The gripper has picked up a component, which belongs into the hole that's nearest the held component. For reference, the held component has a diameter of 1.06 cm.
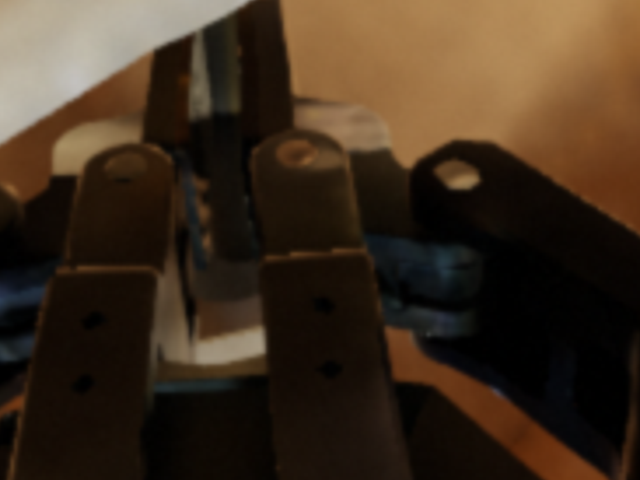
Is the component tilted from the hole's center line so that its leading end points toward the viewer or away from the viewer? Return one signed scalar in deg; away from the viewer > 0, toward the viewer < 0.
-5
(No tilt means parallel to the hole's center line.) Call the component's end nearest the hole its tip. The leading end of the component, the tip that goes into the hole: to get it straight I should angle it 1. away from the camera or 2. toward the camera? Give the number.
1
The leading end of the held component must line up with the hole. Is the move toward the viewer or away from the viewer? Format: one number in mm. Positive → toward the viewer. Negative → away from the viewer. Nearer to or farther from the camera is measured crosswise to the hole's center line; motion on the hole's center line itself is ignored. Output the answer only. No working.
2
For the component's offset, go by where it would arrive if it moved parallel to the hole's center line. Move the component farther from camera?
No
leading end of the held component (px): [242, 251]
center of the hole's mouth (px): [228, 275]
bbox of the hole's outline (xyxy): [181, 249, 275, 302]
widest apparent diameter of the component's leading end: 65 px
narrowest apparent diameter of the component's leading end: 29 px
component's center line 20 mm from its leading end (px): [232, 138]
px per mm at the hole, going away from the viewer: 3.4
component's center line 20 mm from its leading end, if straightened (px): [233, 144]
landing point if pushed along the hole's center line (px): [244, 266]
